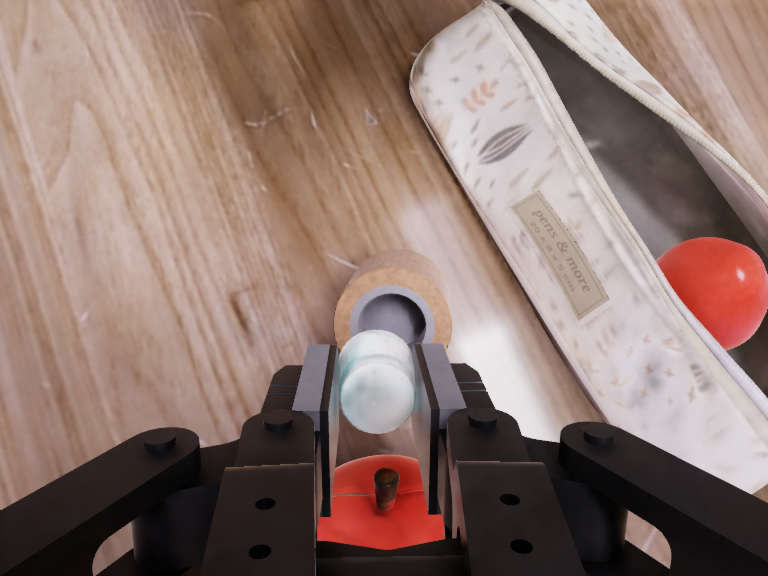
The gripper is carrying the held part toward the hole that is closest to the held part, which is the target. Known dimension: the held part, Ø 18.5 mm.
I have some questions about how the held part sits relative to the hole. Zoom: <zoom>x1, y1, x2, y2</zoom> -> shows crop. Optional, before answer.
<zoom>270, 230, 460, 420</zoom>
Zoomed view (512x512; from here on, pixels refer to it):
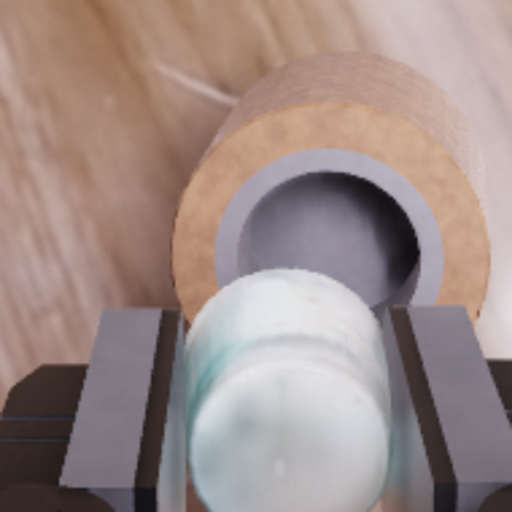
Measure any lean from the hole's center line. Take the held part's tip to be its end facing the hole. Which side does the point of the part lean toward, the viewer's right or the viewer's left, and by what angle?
The viewer's left, 7°
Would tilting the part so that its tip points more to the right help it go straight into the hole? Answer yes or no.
yes
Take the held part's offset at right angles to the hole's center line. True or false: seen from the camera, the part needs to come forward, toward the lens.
True
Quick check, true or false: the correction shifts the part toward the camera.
True
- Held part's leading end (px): (285, 367)
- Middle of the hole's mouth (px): (328, 260)
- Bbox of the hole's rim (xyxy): [236, 170, 420, 348]
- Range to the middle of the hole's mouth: 19.1 cm
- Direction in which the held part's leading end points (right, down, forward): [-0.03, -0.24, 0.97]
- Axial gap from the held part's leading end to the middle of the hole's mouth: 33 mm
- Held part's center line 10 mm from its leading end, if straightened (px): (273, 408)
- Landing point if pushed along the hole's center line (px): (314, 262)
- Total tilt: 7°
